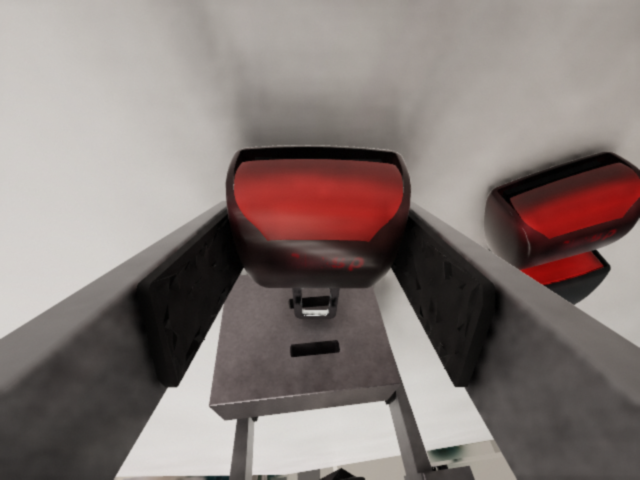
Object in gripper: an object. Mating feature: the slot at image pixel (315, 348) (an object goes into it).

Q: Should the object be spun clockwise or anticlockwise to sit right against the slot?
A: anticlockwise

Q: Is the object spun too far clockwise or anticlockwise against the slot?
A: clockwise

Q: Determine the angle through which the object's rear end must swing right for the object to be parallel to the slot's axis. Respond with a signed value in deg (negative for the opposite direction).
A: 0.5

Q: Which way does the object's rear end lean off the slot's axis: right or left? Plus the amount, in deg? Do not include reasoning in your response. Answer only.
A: left, 0.5°

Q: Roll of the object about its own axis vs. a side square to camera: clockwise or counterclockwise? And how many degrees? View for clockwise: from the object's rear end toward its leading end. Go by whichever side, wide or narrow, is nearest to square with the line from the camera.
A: counterclockwise, 1.3°

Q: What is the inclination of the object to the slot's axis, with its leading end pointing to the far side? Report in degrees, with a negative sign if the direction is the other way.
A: 0.4

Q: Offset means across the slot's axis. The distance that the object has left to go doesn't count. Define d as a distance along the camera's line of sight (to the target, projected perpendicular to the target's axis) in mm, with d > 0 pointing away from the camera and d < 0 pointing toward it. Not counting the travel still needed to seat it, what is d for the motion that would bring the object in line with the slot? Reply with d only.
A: -14.5

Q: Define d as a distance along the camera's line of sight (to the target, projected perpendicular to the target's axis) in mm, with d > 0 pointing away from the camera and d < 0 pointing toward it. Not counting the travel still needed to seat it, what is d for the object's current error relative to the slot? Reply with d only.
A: 14.5
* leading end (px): (315, 317)
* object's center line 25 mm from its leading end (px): (315, 290)
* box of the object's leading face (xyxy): [297, 314, 333, 319]
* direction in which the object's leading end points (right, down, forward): [-0.03, 0.68, 0.73]
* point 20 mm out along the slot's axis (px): (316, 329)
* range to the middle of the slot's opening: 13.8 cm
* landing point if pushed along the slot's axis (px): (315, 320)
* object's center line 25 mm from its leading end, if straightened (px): (316, 289)
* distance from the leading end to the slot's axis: 1.45 cm
